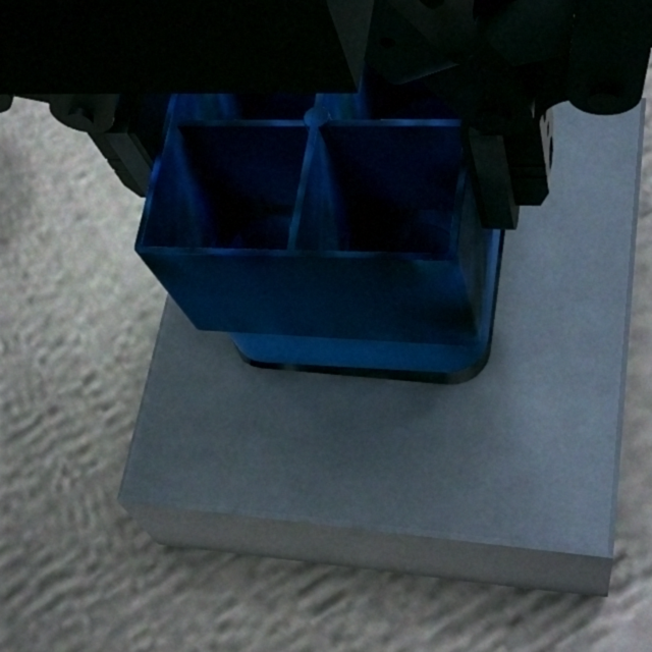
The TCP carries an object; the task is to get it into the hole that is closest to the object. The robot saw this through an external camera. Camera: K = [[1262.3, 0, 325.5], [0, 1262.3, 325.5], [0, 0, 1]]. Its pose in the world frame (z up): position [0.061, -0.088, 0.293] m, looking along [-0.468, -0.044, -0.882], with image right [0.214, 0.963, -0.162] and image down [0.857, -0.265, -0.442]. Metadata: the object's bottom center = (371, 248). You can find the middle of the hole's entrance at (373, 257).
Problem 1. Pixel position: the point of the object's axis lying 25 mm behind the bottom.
(349, 194)
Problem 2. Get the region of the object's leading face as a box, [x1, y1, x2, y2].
[228, 136, 510, 375]
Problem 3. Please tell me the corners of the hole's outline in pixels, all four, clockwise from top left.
(273, 143), (514, 154), (486, 388), (225, 365)
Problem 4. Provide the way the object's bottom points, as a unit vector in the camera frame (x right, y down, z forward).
[0.23, 0.41, 0.88]
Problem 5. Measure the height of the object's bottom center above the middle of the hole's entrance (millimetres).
3.9
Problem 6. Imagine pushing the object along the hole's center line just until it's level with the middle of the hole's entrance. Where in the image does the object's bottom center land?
(373, 256)
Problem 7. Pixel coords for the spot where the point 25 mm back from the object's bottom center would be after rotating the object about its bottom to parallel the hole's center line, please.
(356, 190)
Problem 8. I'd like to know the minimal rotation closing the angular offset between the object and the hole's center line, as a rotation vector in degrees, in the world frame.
[-4, -1, 0]
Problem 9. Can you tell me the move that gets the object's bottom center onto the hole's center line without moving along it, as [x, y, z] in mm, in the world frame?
[0.3, -0.2, 0.0]
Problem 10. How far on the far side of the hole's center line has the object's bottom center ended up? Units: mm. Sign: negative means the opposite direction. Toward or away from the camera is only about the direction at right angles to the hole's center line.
0.3
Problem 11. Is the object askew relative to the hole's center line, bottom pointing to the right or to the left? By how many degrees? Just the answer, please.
4 deg right
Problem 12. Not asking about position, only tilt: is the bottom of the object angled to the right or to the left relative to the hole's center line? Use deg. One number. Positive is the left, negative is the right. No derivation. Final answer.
-4
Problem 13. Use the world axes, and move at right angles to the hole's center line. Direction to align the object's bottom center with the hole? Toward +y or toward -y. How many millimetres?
0.2 mm -y
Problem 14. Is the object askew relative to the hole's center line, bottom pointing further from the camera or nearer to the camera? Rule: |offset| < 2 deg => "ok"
ok
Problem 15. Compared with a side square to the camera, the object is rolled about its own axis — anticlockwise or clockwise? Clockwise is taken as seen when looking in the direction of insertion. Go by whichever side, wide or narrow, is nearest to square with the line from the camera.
clockwise
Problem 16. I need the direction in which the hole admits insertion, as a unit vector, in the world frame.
[0.00, 0.00, -1.00]
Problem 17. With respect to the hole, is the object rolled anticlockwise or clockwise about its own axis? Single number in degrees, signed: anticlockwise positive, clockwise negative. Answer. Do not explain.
0
